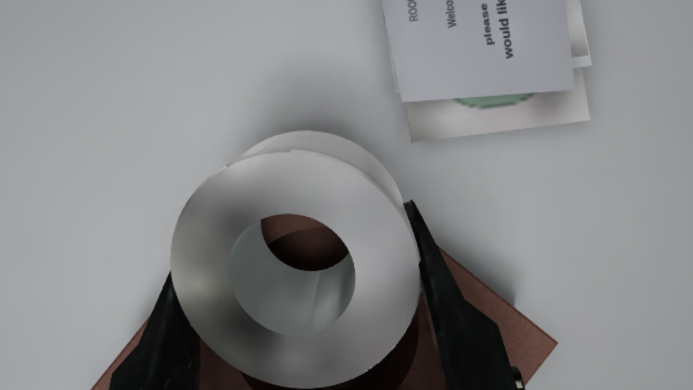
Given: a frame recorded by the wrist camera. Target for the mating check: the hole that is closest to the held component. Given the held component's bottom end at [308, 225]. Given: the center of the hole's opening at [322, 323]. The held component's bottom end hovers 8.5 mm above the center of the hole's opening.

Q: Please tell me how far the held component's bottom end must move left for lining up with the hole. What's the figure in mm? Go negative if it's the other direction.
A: -9.6

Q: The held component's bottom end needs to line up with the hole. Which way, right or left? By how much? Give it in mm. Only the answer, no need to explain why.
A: right, 9.6 mm
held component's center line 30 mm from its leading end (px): [292, 270]
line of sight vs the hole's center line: 22 degrees
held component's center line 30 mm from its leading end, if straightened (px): [300, 244]
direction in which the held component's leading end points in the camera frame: [0.12, -0.17, 0.98]
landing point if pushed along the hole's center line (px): [309, 221]

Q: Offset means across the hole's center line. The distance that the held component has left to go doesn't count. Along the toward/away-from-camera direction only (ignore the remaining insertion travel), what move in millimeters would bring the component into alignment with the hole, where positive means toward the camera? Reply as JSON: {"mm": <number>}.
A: {"mm": -33.4}

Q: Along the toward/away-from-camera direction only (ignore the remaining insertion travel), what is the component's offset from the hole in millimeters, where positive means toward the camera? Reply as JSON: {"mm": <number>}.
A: {"mm": 33.4}

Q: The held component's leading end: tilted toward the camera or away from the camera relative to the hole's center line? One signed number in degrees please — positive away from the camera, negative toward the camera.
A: -13

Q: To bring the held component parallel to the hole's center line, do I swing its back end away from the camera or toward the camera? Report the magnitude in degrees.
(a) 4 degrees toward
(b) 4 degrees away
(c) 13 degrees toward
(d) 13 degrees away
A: c
